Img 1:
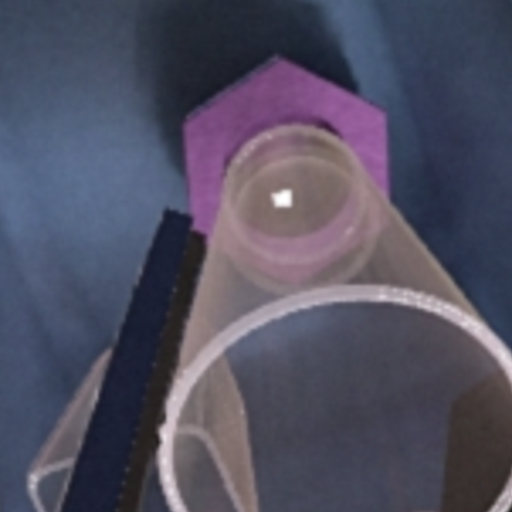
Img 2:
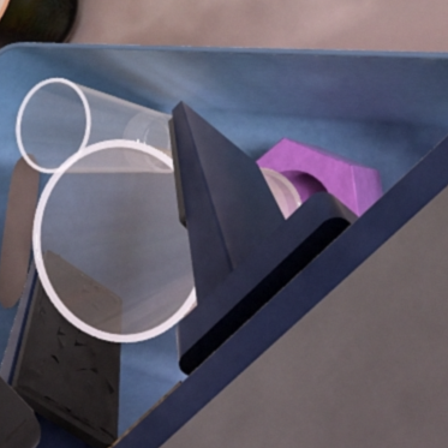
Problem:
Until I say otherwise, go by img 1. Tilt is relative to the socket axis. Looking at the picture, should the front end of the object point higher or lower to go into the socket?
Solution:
lower
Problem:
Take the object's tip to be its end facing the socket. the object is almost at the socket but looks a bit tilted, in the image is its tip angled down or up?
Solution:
its tip is angled up.
